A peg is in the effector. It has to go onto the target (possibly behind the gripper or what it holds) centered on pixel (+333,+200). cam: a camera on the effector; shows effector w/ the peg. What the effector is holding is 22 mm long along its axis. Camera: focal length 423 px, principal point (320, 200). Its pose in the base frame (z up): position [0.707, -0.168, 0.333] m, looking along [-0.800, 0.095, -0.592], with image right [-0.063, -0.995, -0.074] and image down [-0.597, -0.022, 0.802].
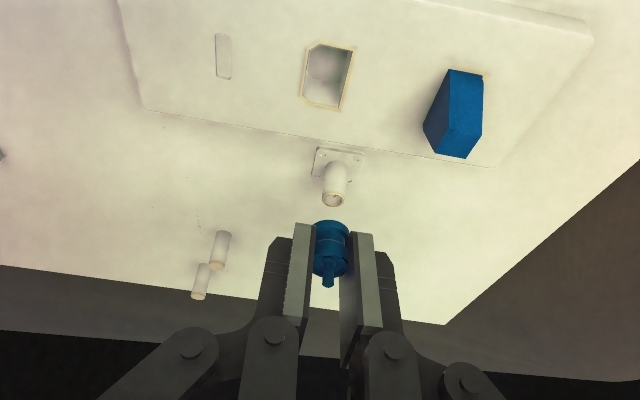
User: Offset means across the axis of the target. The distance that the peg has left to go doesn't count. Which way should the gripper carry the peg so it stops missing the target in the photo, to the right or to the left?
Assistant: It should carry it to the right.

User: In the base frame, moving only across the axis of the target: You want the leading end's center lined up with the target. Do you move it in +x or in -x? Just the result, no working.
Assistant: +x

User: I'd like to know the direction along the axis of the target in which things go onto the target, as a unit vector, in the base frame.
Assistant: [0.00, 0.00, -1.00]

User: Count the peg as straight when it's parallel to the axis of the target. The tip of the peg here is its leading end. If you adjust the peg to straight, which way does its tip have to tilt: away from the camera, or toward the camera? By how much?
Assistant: Toward the camera, 9 degrees

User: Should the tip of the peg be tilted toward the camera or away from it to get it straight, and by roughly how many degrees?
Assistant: Toward the camera, 9°

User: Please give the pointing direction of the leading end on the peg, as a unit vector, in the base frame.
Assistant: [-0.15, 0.04, -0.99]

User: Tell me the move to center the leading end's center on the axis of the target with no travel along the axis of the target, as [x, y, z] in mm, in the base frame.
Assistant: [4.6, -1.1, 0.0]

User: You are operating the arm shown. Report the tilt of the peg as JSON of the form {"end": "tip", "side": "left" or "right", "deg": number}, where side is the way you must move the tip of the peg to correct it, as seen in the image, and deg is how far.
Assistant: {"end": "tip", "side": "right", "deg": 2}

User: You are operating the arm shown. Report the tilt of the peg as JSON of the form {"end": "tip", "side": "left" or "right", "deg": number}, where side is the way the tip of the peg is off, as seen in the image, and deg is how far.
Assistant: {"end": "tip", "side": "left", "deg": 2}

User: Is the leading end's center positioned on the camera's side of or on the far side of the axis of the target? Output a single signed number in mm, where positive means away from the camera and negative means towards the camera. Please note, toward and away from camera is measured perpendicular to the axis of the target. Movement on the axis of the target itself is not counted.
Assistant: 4.7
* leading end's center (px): (329, 231)
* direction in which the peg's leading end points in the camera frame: [0.04, -0.70, 0.71]
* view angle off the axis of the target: 54°
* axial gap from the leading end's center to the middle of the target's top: 10.0 mm
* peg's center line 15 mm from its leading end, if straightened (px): (326, 270)
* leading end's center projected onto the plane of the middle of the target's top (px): (330, 208)
